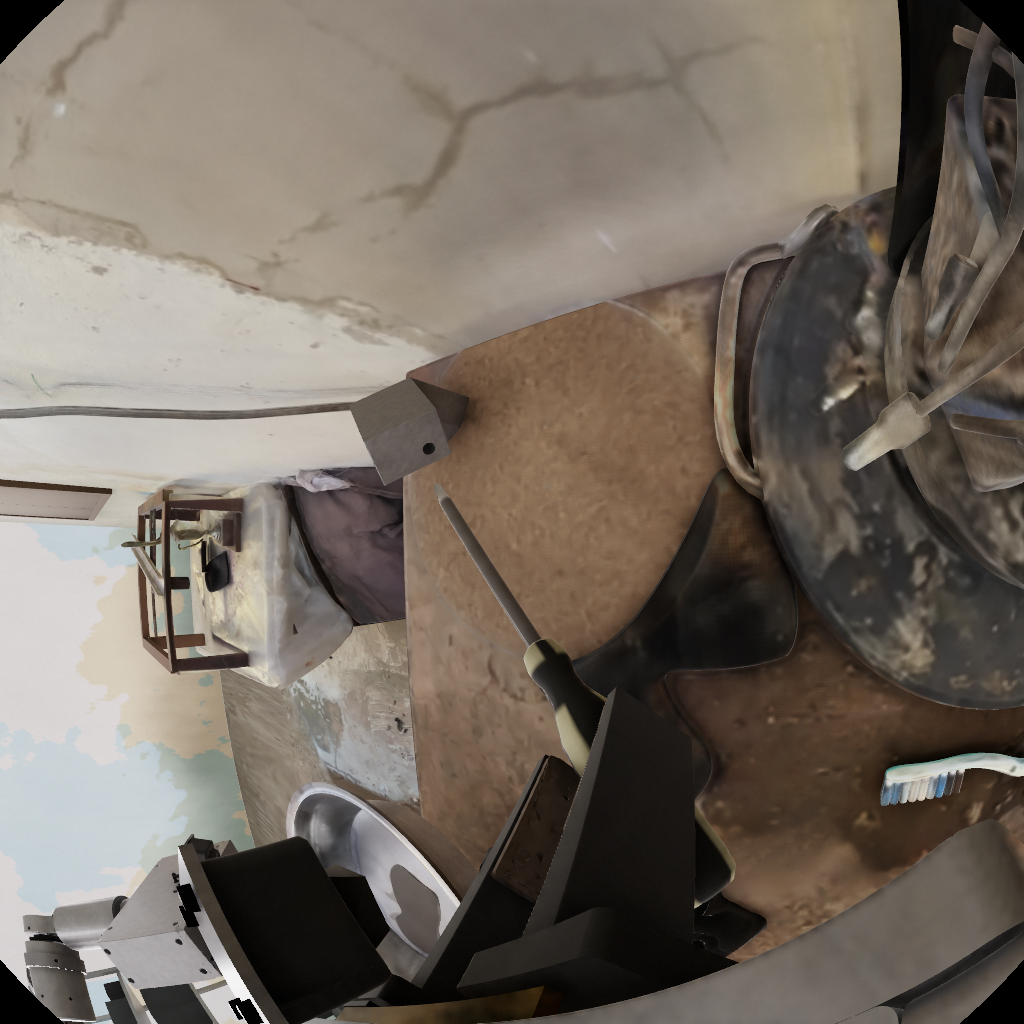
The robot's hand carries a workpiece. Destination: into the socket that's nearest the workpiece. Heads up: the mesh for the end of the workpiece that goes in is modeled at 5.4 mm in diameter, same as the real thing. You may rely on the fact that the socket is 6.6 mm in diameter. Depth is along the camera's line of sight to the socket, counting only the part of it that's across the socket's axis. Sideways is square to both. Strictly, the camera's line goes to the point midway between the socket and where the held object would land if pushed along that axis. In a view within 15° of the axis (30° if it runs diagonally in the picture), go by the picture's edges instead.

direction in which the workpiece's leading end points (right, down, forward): [-0.45, -0.59, 0.67]
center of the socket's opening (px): (429, 448)
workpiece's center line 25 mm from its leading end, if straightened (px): (455, 516)
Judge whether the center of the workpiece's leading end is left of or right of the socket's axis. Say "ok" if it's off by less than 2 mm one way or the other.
left
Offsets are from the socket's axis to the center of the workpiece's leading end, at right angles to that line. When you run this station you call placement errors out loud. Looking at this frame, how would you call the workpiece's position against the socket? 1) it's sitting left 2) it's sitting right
1
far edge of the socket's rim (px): (432, 453)
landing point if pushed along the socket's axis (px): (417, 456)
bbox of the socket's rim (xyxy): [422, 442, 435, 454]
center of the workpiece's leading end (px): (435, 484)
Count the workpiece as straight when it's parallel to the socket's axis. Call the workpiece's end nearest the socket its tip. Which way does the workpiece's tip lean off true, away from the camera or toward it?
Toward
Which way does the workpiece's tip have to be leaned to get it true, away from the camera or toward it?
Away
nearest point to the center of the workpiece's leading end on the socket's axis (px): (447, 476)
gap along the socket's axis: 27.0 mm
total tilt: 3 deg
